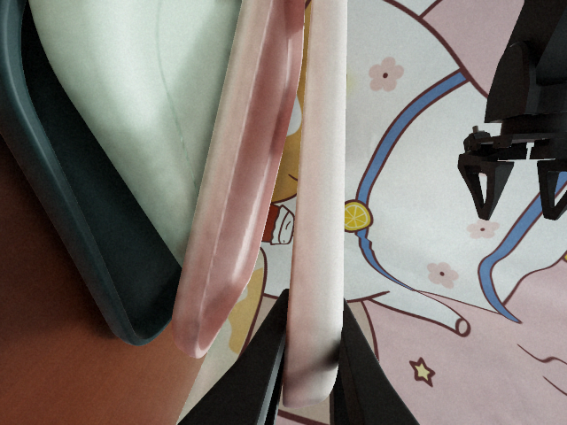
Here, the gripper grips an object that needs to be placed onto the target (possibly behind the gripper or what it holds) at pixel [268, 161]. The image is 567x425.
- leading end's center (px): (302, 166)
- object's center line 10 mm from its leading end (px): (316, 167)
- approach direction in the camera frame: [-0.97, -0.24, 0.04]
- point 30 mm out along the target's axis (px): (306, 170)
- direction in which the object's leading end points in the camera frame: [-0.99, -0.07, 0.08]
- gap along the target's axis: 26.6 mm
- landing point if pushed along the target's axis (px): (265, 158)
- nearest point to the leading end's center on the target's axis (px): (301, 169)
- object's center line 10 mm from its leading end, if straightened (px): (316, 170)
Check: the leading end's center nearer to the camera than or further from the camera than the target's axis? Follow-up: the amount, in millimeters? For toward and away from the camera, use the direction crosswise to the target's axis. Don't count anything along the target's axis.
Unclear from this view: probably between 27.0 mm nearer and 7.0 mm nearer. I'd look again from closer, or from another side.
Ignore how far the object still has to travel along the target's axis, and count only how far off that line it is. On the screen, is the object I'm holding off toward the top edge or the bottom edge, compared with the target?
top
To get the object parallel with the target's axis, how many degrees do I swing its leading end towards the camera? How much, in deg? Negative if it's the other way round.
0
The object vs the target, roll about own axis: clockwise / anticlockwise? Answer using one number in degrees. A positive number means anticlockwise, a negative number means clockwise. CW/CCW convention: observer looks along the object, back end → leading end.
-20
